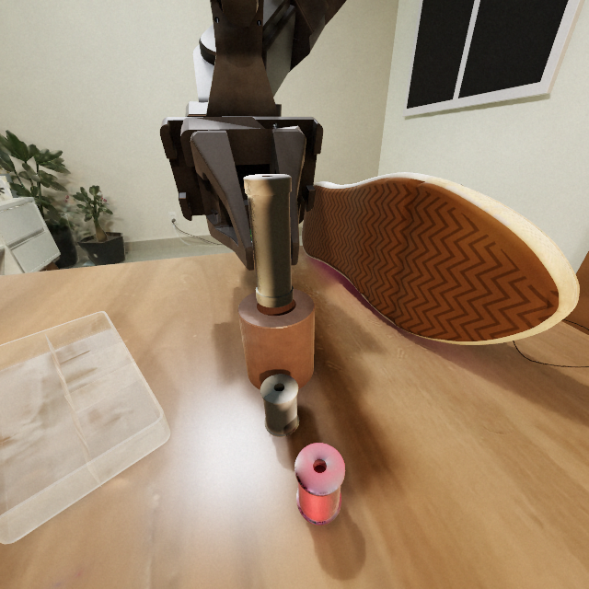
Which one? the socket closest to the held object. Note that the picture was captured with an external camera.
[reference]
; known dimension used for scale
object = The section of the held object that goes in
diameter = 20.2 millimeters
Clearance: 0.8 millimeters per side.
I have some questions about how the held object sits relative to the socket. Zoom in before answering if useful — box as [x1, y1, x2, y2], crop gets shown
[160, 110, 390, 340]
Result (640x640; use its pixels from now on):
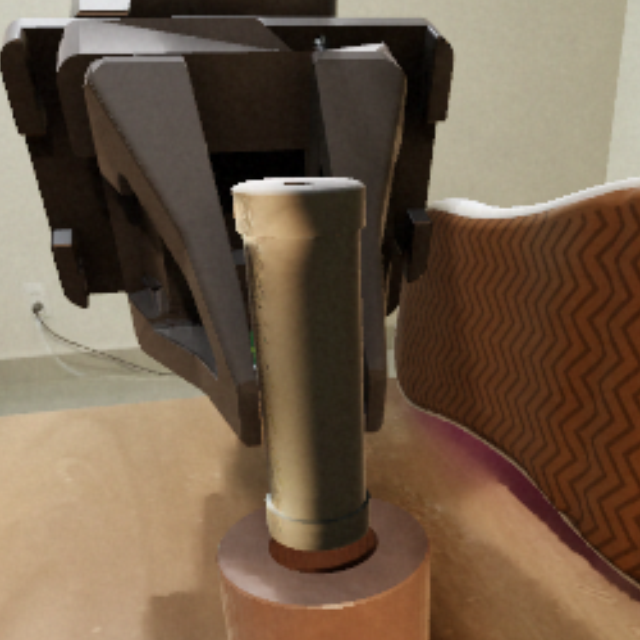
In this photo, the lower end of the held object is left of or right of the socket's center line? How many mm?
Left, 0.5 mm
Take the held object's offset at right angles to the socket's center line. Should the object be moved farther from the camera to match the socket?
No
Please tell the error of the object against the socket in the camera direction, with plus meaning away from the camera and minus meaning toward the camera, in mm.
+1.6 mm
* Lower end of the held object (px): (319, 526)
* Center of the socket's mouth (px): (323, 542)
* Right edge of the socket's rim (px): (378, 538)
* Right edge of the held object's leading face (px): (370, 523)
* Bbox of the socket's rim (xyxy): [268, 515, 377, 573]
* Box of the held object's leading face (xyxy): [268, 501, 370, 554]
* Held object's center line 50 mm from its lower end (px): (303, 263)
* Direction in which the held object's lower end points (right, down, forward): [0.02, 0.87, 0.50]
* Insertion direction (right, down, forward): [0.02, 0.87, 0.50]
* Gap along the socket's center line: 2.8 mm
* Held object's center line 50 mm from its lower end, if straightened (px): (301, 264)
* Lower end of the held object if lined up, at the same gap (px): (322, 530)
